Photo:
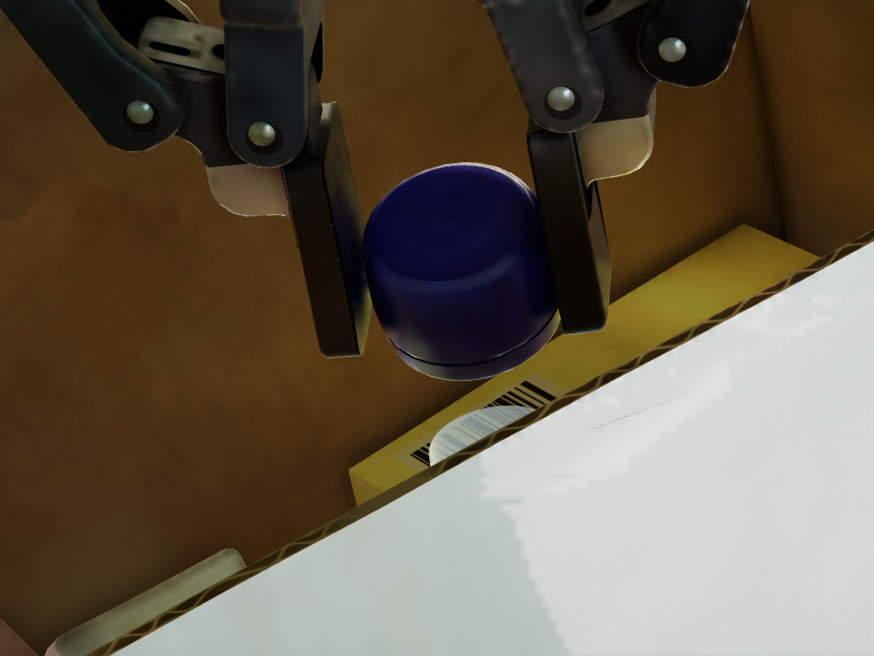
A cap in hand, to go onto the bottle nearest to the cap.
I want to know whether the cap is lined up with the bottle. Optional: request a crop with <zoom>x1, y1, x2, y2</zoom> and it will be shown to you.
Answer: <zoom>220, 116, 760, 656</zoom>
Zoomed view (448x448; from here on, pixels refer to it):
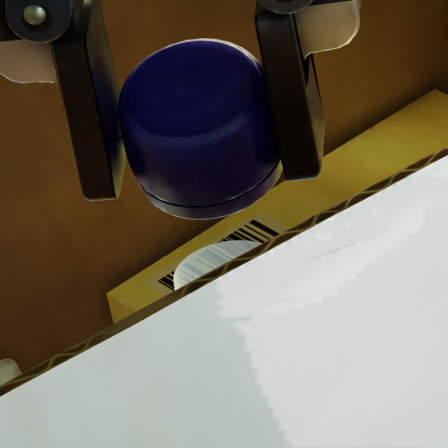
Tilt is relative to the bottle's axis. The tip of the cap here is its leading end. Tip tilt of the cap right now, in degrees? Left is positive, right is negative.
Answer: -3°
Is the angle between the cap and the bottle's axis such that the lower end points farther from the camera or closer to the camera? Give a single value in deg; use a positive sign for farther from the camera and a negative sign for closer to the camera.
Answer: 15
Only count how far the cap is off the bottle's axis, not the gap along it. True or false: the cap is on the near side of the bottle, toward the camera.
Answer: True
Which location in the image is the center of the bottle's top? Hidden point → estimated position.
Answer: [227, 271]
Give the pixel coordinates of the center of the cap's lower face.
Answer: [212, 163]
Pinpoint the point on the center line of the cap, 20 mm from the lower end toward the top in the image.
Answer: [192, 95]
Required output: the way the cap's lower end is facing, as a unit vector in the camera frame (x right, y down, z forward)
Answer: [0.20, 0.65, 0.73]
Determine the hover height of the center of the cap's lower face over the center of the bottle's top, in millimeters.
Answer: 31.5 mm
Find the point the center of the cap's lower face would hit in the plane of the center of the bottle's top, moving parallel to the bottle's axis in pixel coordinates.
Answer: [237, 291]
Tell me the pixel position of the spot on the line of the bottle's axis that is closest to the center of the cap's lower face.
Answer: [201, 145]
